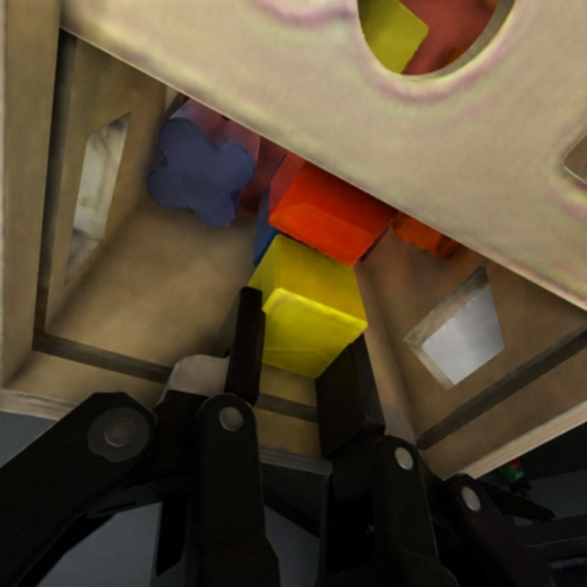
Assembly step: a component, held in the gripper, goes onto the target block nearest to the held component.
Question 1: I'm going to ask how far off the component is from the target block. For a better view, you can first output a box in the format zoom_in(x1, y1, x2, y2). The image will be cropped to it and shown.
zoom_in(200, 120, 420, 340)
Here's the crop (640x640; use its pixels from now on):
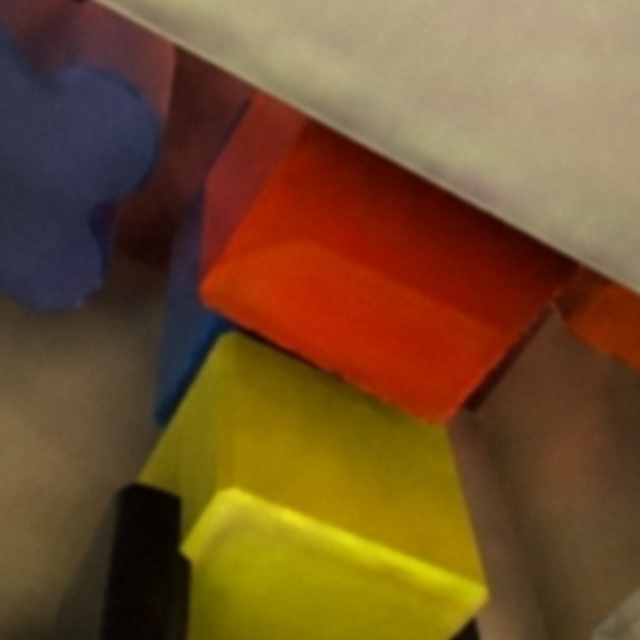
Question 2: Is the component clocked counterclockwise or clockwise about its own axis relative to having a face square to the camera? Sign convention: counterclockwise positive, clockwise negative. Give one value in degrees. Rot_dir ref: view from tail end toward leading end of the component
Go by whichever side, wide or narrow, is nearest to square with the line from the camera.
-31
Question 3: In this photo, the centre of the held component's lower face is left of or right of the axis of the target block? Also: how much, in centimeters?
left, 0.28 cm
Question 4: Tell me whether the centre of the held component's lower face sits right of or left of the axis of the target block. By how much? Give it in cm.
left, 0.28 cm
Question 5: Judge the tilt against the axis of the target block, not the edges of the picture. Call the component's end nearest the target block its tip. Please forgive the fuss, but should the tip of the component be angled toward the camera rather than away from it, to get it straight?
No
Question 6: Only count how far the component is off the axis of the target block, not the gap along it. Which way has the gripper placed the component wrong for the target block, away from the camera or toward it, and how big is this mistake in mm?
Away from the camera, 2.3 mm.
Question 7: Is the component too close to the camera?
No.
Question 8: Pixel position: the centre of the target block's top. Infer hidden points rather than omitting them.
(297, 387)
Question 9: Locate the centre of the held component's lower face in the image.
(281, 468)
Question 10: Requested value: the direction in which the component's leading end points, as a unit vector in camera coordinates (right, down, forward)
[-0.02, -0.66, 0.75]
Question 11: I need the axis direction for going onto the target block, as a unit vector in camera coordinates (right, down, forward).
[-0.03, -0.63, 0.77]
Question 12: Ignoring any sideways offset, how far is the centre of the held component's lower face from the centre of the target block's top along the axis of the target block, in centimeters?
1.41 cm
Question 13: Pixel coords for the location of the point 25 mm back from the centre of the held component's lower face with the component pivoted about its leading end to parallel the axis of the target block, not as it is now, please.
(289, 615)
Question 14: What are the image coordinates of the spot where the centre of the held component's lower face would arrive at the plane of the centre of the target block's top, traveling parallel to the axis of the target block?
(277, 403)
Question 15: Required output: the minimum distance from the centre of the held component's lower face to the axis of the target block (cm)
0.36 cm
